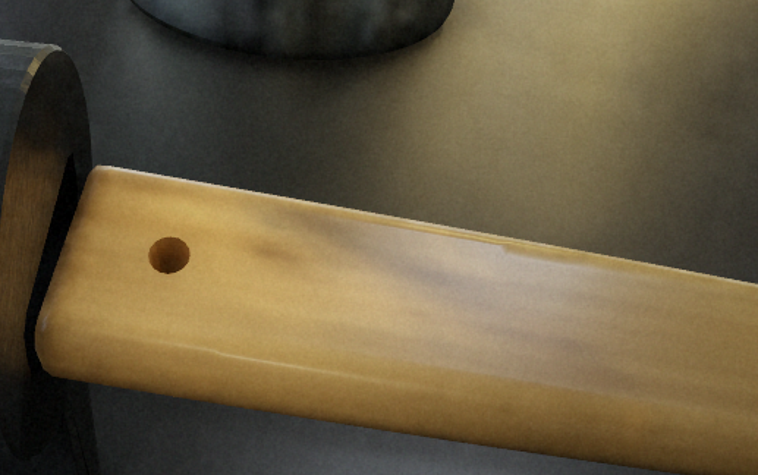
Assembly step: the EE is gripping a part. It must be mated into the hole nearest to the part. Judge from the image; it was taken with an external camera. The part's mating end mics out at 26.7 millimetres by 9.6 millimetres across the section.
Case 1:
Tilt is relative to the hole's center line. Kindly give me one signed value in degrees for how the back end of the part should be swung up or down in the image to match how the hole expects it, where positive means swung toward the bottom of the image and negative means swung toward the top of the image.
-1.7°
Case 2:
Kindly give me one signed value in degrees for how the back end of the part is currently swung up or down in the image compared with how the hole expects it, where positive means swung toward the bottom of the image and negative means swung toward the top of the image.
+1.7°
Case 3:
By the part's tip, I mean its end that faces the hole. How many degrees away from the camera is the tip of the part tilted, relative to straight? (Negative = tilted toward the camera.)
4.5°
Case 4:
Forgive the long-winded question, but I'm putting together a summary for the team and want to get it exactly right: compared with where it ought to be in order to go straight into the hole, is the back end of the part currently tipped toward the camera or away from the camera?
Toward
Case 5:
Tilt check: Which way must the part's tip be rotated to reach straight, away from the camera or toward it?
The tip must be rotated 4.5° toward the camera.
